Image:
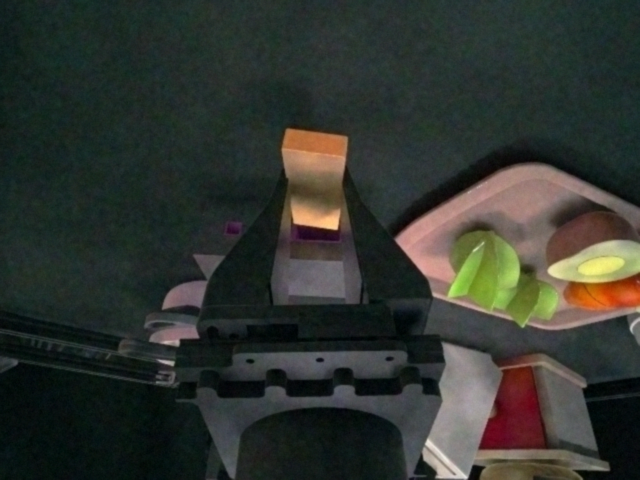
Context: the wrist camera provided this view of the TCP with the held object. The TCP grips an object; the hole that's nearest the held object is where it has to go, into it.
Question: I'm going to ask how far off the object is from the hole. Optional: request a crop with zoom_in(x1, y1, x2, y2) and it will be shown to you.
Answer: zoom_in(180, 60, 400, 280)
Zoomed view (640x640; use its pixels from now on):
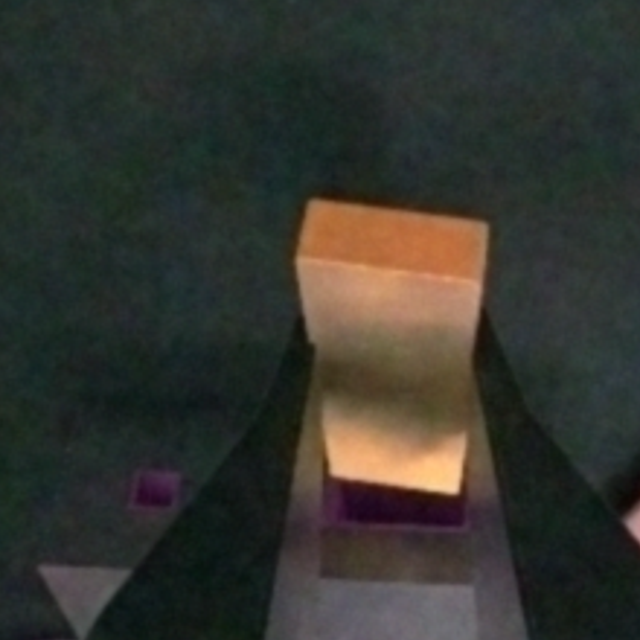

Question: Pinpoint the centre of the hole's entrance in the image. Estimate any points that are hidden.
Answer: [401, 501]

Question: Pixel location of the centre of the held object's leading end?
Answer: [398, 462]

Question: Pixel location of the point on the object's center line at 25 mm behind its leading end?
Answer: [396, 405]

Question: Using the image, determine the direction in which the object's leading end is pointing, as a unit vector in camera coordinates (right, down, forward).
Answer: [0.00, 0.34, 0.94]

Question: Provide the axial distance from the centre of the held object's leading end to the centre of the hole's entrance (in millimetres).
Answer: 18.6 mm

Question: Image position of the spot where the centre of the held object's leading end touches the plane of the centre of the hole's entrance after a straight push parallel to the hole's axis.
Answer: [400, 513]

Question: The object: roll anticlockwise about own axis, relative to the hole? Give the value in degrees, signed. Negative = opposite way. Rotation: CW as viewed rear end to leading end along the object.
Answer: -6

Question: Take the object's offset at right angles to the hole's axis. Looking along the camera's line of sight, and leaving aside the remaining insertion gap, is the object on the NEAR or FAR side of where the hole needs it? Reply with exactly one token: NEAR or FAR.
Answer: NEAR

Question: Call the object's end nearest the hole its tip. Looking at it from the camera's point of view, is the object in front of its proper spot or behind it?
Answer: front

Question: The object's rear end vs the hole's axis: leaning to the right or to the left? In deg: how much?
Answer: 0°

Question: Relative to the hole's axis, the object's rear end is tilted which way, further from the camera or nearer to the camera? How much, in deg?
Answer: Nearer, 11°

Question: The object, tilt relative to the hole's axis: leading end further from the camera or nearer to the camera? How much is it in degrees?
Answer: Further, 11°

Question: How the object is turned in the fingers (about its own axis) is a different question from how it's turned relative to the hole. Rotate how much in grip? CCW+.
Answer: +10°

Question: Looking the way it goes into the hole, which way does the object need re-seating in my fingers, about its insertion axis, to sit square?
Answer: Counterclockwise
